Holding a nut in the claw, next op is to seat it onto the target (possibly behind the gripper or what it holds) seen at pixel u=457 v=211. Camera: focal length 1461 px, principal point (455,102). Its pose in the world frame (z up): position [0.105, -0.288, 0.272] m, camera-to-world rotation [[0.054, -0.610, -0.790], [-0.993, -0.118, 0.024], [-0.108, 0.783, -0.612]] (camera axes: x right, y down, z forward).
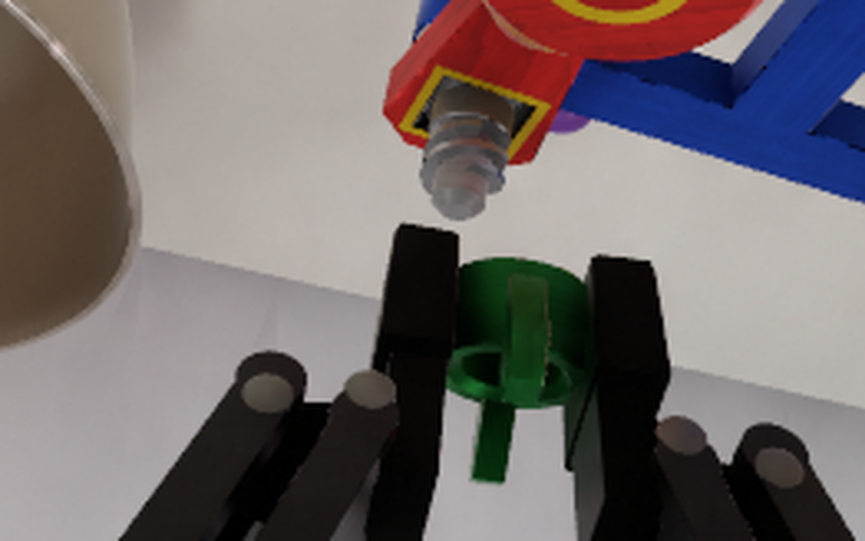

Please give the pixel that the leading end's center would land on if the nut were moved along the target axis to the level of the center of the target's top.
(527,195)

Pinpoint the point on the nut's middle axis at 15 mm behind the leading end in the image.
(505,411)

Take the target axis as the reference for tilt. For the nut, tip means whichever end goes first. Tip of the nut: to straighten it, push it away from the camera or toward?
Away

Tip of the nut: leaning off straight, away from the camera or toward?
Toward

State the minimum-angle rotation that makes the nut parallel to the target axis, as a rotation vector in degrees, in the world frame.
[0, 4, 0]

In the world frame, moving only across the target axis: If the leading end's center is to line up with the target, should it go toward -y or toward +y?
+y

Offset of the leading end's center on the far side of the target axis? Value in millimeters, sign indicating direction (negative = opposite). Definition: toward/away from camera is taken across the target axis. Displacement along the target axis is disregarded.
-5.4

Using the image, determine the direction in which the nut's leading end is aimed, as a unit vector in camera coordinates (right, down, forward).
[0.12, -0.82, 0.56]

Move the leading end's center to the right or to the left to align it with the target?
Left

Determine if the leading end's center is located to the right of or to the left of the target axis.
Right

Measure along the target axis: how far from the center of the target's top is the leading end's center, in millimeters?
13.7 mm

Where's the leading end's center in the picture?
(518,291)

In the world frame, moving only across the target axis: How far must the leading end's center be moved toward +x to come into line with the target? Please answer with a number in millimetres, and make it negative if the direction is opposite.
-5.5

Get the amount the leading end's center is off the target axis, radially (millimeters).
10.0 mm
